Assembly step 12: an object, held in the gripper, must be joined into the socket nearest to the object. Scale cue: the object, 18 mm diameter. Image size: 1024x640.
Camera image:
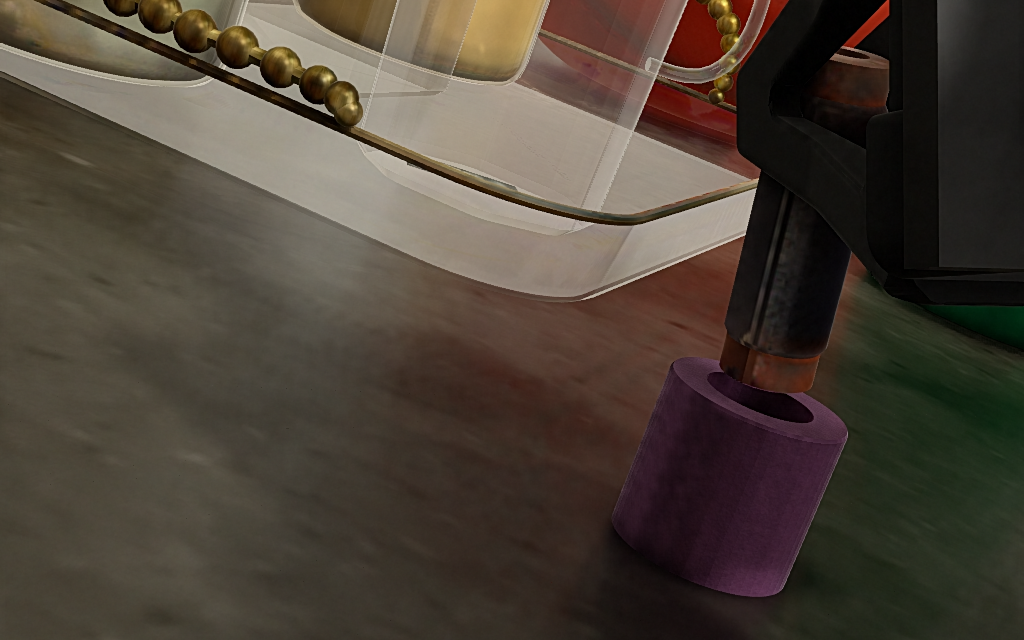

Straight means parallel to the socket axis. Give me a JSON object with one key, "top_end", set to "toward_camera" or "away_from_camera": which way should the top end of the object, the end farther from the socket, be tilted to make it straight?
{"top_end": "away_from_camera"}
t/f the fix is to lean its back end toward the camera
false
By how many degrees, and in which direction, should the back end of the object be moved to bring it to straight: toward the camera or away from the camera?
5°, away from the camera
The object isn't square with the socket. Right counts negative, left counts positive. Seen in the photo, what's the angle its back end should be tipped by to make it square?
-8°
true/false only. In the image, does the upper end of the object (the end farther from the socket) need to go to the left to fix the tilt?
false
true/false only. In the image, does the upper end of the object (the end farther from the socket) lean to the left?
true
